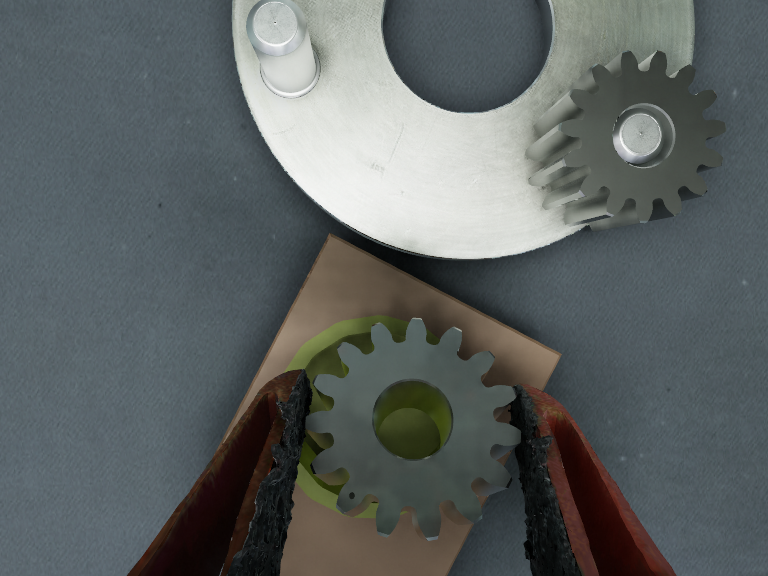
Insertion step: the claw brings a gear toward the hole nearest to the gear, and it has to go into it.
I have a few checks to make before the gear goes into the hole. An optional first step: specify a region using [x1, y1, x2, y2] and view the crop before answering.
[110, 126, 560, 576]
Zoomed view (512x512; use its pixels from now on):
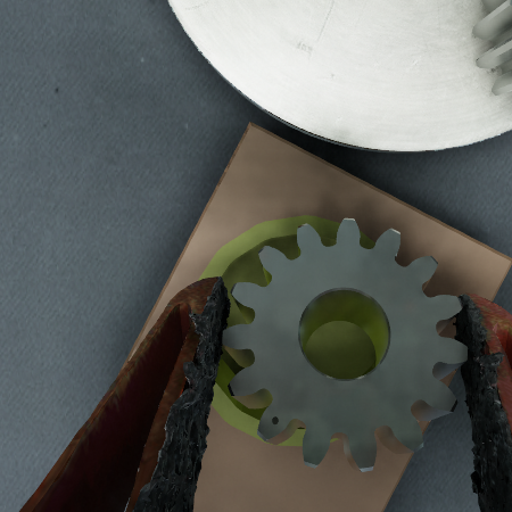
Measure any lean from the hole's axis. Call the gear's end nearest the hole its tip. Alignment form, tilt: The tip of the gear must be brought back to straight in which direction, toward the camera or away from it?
The tip must be brought back 28° toward the camera.
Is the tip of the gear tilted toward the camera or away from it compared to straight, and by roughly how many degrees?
Away from the camera, 28°
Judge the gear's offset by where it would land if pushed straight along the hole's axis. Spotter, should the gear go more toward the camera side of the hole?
Yes
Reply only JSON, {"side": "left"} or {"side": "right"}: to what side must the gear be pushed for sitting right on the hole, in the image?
{"side": "left"}
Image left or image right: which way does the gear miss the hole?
Image right
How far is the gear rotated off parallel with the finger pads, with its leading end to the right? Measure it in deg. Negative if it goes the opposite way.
-1
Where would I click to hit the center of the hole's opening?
x=302, y=332
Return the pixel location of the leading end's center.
x=340, y=357
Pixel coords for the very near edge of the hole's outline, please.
x=282, y=235
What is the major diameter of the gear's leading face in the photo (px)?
209
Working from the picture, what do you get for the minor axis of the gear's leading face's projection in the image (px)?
199
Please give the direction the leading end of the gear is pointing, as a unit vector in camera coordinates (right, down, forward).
[0.02, 0.44, 0.90]
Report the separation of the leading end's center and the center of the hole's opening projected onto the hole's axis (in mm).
12
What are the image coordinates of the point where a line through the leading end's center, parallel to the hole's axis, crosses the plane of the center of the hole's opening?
x=334, y=339
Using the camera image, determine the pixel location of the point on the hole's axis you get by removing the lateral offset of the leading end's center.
x=303, y=348
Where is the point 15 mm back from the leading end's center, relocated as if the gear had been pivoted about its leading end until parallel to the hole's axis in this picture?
x=348, y=383
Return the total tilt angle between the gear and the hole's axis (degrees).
28
